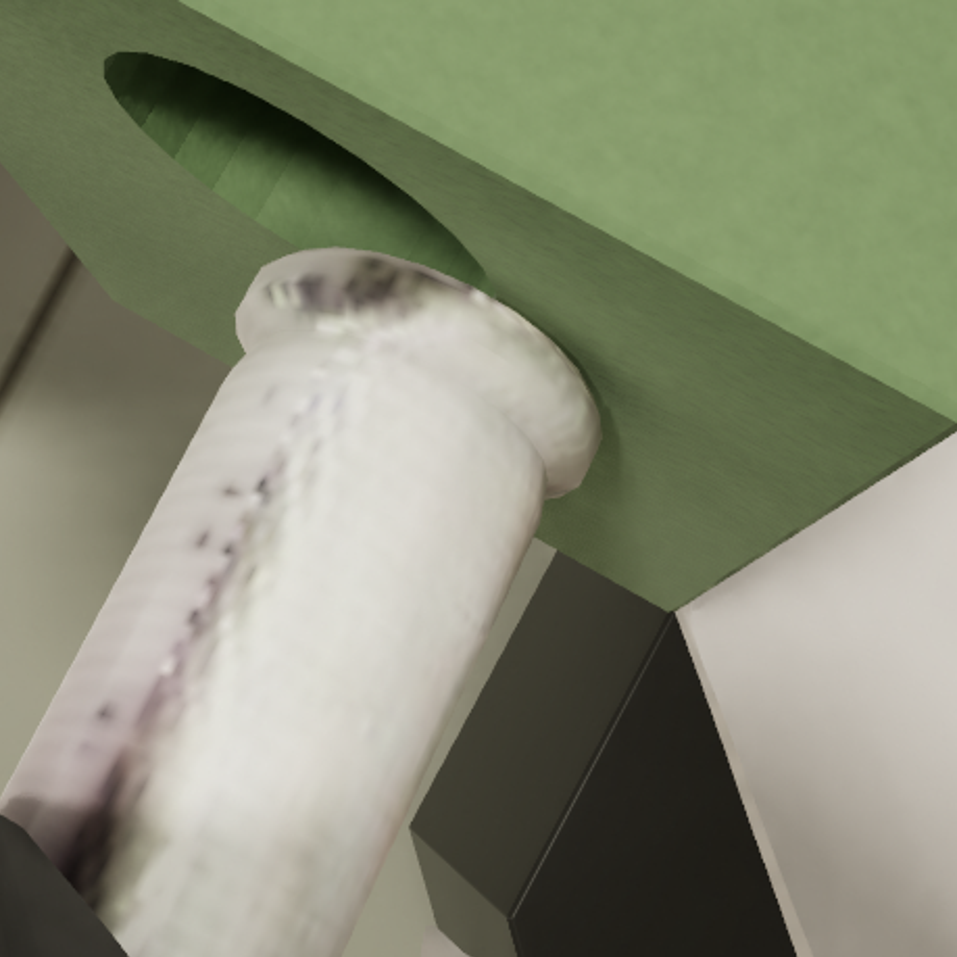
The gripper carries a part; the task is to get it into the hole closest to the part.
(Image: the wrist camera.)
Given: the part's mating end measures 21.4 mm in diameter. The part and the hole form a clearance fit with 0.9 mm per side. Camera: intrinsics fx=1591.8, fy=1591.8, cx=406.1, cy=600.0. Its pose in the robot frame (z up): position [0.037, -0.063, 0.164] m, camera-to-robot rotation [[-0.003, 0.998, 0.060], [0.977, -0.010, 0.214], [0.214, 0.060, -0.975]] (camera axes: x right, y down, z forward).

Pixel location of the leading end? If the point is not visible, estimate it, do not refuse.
(430, 356)
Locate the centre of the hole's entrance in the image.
(300, 193)
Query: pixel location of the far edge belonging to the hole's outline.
(287, 241)
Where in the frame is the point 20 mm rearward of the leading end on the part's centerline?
(280, 669)
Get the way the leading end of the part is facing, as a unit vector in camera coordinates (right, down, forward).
[0.40, -0.87, 0.28]
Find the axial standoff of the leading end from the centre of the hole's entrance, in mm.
3
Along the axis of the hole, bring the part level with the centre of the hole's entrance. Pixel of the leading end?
(452, 318)
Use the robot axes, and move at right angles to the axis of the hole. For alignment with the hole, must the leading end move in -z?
No
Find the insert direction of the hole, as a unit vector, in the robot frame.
[-0.86, 0.51, 0.00]
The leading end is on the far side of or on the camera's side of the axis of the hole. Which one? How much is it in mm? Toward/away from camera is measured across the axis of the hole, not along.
6 mm to the far side
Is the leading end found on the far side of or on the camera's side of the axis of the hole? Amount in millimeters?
6 mm to the far side
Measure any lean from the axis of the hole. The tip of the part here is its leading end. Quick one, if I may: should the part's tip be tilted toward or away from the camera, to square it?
Toward
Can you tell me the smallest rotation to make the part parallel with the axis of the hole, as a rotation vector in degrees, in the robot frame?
[7, 12, -2]
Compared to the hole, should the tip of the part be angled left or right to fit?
Right.
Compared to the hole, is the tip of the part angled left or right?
Left.
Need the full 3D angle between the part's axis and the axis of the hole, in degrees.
14
